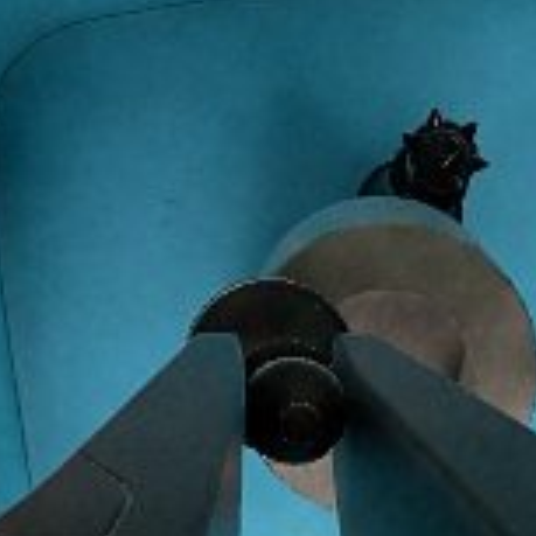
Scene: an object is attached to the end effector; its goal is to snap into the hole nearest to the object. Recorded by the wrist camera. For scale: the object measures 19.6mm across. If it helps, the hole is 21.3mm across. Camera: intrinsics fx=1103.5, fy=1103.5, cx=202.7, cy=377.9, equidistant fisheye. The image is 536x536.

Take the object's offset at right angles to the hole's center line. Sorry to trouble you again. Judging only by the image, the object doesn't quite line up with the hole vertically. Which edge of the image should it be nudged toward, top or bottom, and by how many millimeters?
Bottom, 2.5 mm

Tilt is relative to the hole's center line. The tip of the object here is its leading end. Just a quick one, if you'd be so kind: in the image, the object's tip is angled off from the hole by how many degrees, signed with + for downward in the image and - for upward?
+4.4°

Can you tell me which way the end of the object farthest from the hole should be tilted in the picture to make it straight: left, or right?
Left

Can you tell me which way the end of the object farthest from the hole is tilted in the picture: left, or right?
Right

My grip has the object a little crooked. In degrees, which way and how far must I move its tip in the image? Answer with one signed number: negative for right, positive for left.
-8.6°

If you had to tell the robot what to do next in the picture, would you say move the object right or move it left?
I'd say move it right.

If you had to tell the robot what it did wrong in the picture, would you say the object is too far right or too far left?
I'd say it's too far left.

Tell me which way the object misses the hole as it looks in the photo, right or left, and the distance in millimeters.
Left, 14.3 millimeters
